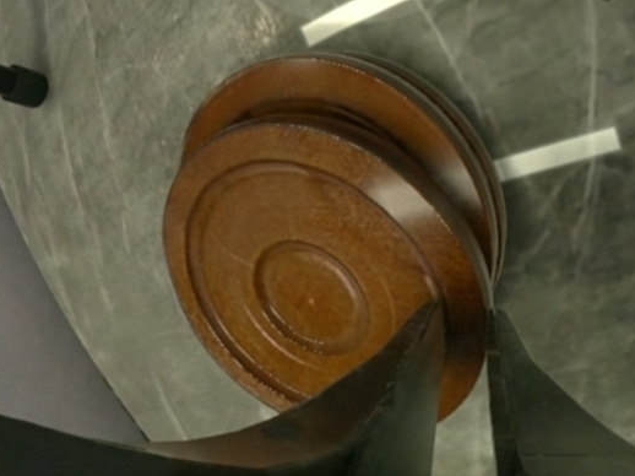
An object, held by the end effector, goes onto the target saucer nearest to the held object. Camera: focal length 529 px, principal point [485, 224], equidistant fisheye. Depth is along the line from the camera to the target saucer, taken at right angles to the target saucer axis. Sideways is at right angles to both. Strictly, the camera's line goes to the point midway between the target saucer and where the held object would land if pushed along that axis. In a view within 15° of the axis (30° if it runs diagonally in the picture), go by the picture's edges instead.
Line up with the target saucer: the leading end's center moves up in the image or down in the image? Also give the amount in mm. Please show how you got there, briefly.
Leading end at [319, 287], target saucer at [311, 241]
Gap along the axis ≈ 2.4 mm
Pushed straight on, it lands at [322, 283]
Its miss has a component of 36.8 px down in the image
Scale that way ≈ 3.19 px/mm
Offset = 36.8 / 3.19 = 11.5 mm
Answer: up, 11.5 mm
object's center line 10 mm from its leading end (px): [304, 304]
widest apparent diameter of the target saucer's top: 359 px
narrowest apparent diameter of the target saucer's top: 282 px
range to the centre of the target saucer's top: 16.5 cm
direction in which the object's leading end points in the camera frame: [0.20, -0.42, 0.89]
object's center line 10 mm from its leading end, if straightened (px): [304, 304]
